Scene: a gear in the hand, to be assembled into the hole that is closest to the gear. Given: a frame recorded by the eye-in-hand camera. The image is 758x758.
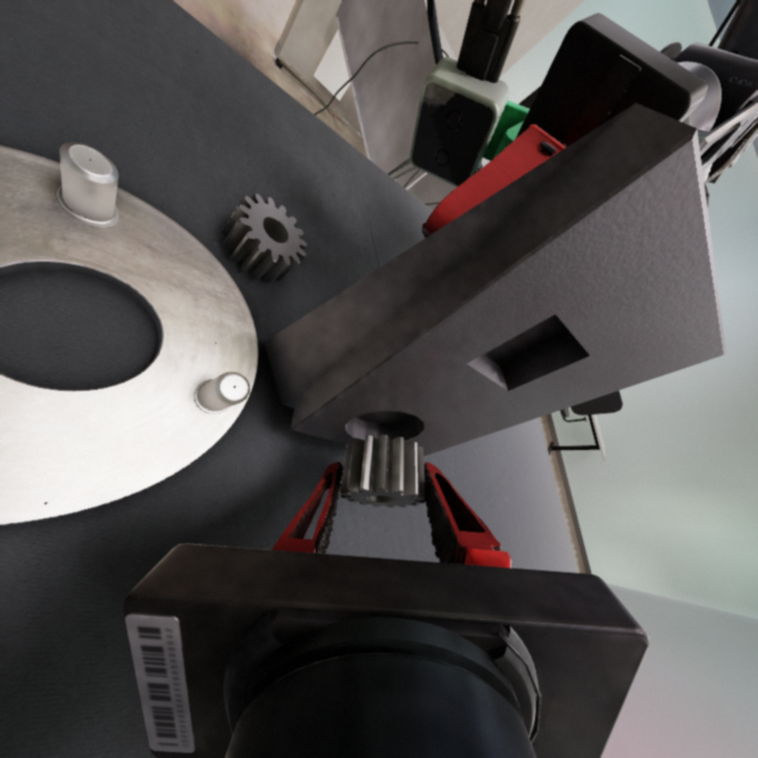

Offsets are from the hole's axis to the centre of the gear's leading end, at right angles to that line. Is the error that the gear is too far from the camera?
Yes
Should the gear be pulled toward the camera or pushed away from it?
pulled
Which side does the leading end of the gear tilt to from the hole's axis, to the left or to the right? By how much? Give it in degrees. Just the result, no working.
right, 5°
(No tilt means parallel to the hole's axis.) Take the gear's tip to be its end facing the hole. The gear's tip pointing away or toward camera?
away
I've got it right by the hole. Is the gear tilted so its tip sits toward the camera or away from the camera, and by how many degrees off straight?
Tip away from the camera, 2°
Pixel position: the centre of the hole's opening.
[384, 429]
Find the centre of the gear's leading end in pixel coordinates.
[385, 450]
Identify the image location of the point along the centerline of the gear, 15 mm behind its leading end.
[383, 478]
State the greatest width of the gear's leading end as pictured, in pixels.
77 px
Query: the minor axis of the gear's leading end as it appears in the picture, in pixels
28 px
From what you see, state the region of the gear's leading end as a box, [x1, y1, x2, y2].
[347, 434, 423, 462]
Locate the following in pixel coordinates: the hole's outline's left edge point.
[345, 430]
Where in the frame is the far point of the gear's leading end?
[385, 462]
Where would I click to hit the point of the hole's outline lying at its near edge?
[384, 410]
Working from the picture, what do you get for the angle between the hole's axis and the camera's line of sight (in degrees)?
67°
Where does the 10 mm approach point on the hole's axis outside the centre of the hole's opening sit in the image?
[385, 446]
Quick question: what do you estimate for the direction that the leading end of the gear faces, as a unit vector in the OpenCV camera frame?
[0.06, -0.81, 0.58]
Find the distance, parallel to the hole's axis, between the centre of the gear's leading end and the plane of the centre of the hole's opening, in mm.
9 mm
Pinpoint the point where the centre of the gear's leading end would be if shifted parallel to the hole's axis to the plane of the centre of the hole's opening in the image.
[384, 434]
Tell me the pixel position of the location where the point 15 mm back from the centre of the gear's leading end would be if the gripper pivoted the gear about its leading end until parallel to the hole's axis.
[385, 478]
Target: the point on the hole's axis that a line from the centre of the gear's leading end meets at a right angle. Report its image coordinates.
[385, 445]
